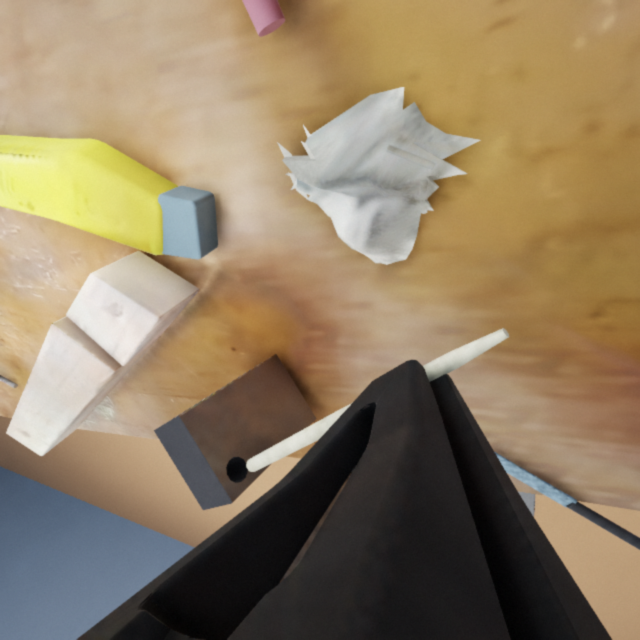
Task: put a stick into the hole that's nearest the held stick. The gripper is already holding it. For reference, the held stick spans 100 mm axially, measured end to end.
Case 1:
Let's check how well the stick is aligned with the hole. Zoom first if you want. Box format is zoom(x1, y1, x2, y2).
zoom(190, 420, 310, 540)
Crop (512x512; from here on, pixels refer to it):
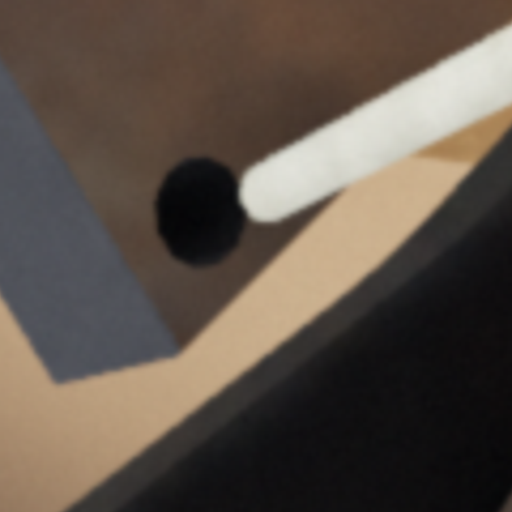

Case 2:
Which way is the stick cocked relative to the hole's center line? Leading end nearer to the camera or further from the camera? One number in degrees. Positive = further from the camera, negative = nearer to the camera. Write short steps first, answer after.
Leading end at x=265, y=192
30 mm back along its center line: x=468, y=86
If it were straight, that would be at x=495, y=116
The difference has a component of 17.0 px nearer to the camera
At about 10.2 px/mm, that's 17.0 / 10.2 = 1.7 mm
Its back end leans asin(1.7 / 30) = 3° that way, so its leading end points further from the camera
Final answer: 3

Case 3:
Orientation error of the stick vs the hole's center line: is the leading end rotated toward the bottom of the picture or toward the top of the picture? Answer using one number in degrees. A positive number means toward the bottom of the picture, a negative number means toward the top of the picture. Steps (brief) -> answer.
Leading end at x=265, y=192
30 mm back along its center line: x=468, y=86
If it were straight, that would be at x=495, y=116
The difference has a component of 37.0 px toward the top of the picture
At about 14.31 px/mm, that's 37.0 / 14.31 = 2.6 mm
Its back end leans asin(2.6 / 30) = 5° that way, so its leading end points toward the bottom of the picture
Final answer: 5

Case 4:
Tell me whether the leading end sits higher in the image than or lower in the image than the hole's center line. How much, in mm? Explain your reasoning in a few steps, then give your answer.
Leading end at x=265, y=192, hole at x=201, y=211
Gap along the axis ≈ 9.5 mm
Pushed straight in, it lands at x=204, y=213
Its miss has a component of 3.1 px toward the bottom of the picture
Scale that way ≈ 11.93 px/mm
Offset = 3.1 / 11.93 = 0.3 mm
Final answer: Lower, 0.3 mm

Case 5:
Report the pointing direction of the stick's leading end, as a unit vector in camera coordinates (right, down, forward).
[-0.61, 0.50, 0.62]

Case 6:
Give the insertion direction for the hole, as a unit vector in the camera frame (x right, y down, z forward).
[-0.67, 0.42, 0.61]

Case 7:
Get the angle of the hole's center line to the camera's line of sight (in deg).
33°

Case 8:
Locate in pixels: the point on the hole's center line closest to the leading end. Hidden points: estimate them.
x=262, y=190

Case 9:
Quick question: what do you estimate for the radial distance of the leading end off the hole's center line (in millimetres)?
0.4 mm
